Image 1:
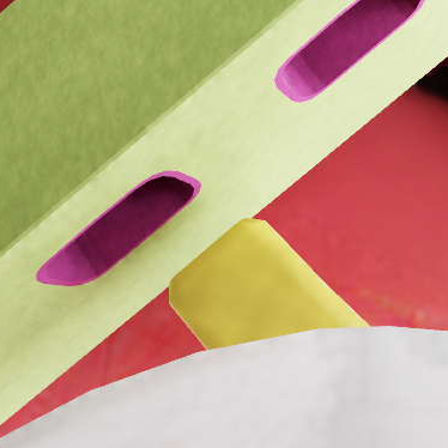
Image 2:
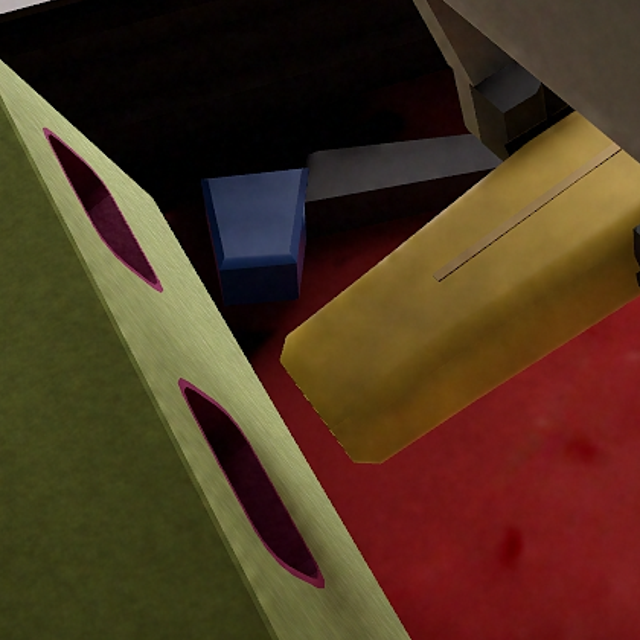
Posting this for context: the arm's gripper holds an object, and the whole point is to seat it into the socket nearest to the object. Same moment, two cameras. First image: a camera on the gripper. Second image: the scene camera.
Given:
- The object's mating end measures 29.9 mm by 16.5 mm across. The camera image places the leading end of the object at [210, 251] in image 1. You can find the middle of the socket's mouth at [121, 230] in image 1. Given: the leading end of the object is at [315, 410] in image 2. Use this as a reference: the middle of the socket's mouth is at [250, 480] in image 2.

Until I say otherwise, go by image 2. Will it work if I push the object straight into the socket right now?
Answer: No. Tilt the object's tail end 9 degrees toward the viewer, pivoting on its leading end. Turn it 13 degrees anticlockwise, as seen from its tail end. Shift the object 2.7 mm toward the bottom of the picture and 14.7 mm toward the viewer. Then guide it straight in.
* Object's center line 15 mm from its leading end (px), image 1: [254, 302]
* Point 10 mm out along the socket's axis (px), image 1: [145, 267]
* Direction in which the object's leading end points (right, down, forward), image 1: [-0.67, -0.73, 0.11]
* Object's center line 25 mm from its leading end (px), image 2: [440, 320]
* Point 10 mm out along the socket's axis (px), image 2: [302, 441]
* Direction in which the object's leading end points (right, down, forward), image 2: [-0.81, 0.58, -0.02]
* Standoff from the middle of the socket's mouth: 12.1 mm
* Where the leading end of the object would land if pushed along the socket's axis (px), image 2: [256, 453]
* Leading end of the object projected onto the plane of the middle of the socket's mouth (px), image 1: [181, 210]

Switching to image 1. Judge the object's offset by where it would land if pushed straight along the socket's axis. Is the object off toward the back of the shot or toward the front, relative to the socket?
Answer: Toward the back

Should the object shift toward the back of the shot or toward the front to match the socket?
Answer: Toward the front
